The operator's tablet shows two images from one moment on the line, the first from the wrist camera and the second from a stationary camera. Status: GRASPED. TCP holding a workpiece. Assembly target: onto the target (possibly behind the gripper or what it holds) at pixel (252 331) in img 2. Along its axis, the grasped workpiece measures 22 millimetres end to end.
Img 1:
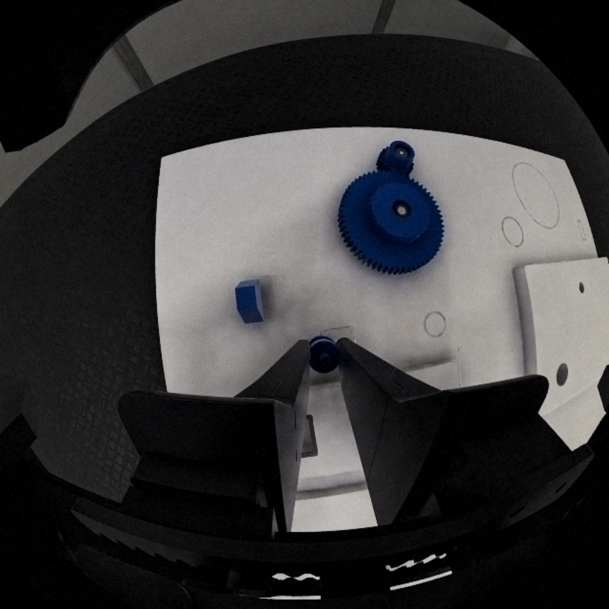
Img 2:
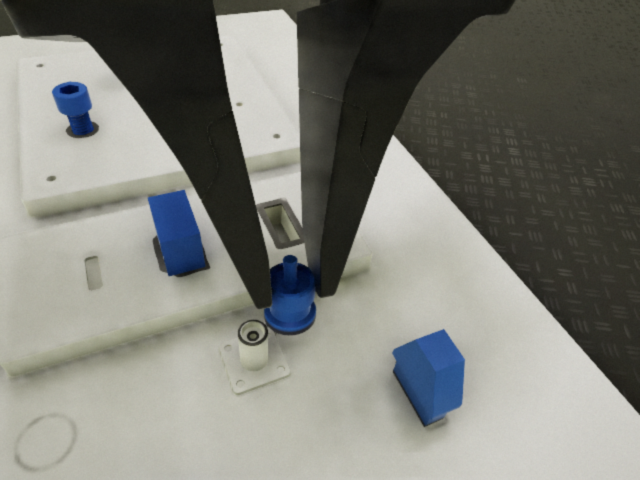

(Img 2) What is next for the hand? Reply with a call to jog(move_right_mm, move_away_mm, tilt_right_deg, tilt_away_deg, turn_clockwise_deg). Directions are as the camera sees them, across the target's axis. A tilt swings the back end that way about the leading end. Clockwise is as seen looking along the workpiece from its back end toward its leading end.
jog(-10.4, -4.1, 2, -6, 0)
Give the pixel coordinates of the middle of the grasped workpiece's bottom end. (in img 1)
[321, 350]
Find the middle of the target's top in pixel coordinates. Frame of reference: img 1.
[344, 346]
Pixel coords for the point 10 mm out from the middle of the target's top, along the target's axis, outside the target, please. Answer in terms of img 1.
[348, 347]
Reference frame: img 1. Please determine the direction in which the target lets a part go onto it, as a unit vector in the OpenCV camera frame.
[-0.01, 0.10, 0.99]
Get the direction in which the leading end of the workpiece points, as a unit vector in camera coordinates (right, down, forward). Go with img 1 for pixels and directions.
[-0.02, -0.01, 1.00]
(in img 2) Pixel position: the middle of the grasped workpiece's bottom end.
[290, 315]
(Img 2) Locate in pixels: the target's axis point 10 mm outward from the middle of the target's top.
[251, 311]
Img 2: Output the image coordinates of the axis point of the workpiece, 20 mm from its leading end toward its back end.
[290, 265]
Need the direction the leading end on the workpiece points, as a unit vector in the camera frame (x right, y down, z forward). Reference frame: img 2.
[-0.04, 0.75, 0.66]
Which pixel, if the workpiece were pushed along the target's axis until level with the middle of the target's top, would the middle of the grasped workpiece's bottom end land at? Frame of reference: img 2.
[289, 318]
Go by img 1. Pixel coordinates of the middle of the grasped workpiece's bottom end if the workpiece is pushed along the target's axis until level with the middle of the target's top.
[321, 350]
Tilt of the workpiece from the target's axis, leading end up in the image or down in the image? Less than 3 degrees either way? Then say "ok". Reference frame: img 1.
Up
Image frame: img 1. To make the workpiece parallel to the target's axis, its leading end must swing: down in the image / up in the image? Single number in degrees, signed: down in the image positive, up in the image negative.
6.3
